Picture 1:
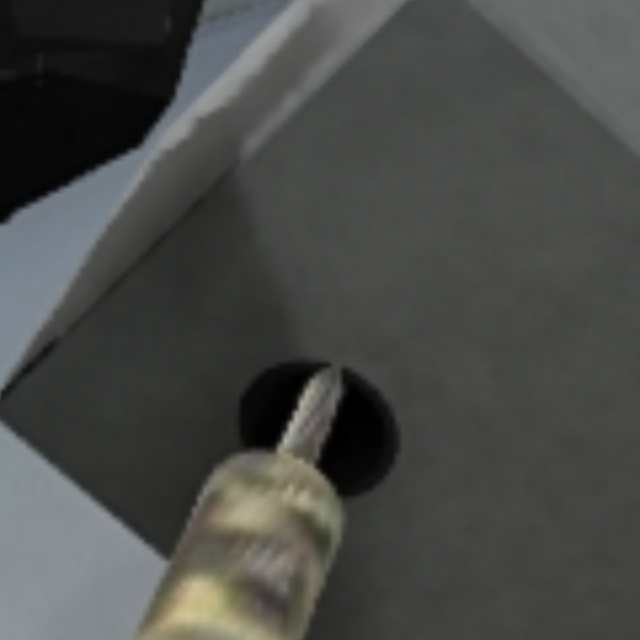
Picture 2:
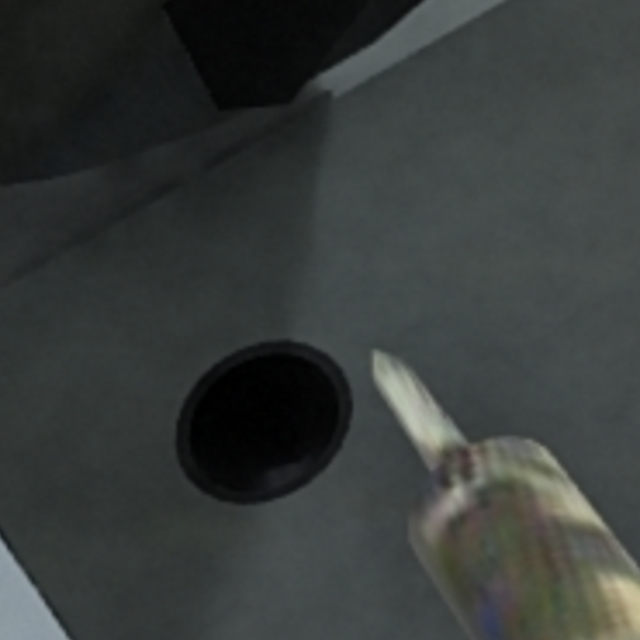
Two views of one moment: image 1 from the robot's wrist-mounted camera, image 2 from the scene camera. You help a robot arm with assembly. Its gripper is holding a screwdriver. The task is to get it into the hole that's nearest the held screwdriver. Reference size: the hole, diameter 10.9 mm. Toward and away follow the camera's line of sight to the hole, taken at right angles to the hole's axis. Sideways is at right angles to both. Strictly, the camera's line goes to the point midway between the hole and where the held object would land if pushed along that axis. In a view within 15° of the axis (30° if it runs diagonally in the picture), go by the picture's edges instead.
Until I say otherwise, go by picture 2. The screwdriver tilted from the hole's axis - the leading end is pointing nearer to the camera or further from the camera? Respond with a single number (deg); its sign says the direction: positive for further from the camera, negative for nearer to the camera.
-1
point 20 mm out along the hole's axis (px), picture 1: (252, 582)
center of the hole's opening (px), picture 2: (264, 424)

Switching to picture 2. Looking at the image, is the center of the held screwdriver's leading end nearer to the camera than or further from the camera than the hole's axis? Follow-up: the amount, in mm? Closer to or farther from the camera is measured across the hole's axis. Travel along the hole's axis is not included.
nearer, 3 mm

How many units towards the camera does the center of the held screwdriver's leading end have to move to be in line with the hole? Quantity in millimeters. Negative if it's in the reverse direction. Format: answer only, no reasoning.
-3
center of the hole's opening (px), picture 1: (317, 431)
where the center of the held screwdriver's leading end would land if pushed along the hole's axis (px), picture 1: (348, 336)
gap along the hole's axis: 4 mm
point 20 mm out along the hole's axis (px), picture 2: (372, 589)
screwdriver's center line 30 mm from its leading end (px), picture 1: (230, 611)

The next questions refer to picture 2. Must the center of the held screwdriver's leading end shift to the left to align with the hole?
yes

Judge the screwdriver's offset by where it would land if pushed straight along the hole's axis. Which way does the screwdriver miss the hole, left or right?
right
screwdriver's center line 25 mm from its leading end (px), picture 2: (527, 566)
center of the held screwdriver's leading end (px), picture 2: (372, 348)
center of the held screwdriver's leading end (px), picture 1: (336, 362)
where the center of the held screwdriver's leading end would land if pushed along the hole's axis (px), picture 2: (351, 320)
